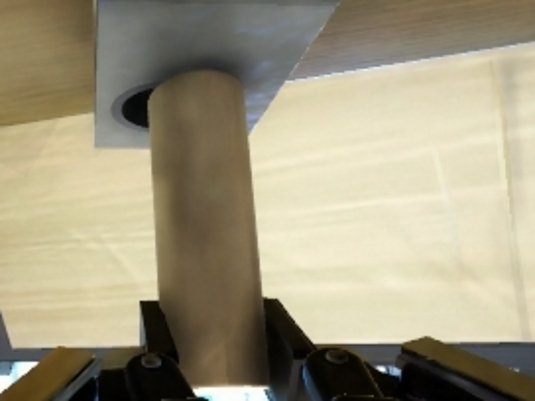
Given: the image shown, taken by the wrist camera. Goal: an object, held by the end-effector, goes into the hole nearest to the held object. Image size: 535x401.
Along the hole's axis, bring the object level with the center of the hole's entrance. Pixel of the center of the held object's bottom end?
(195, 89)

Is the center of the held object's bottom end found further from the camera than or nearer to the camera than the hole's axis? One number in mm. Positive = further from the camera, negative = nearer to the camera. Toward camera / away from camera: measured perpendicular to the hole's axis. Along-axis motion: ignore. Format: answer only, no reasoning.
-12.2

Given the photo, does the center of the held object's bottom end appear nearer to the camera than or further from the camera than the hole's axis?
Nearer

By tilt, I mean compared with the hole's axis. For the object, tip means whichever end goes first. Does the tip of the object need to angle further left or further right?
Further right

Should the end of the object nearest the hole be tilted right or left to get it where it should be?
right

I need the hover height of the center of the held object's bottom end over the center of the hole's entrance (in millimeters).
3.1 mm

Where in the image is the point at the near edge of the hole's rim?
(166, 86)

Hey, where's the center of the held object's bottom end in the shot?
(195, 98)

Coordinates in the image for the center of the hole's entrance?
(167, 109)

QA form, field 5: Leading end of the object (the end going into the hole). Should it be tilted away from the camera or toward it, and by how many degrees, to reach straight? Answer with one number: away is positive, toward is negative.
-6°

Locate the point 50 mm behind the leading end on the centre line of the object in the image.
(206, 254)
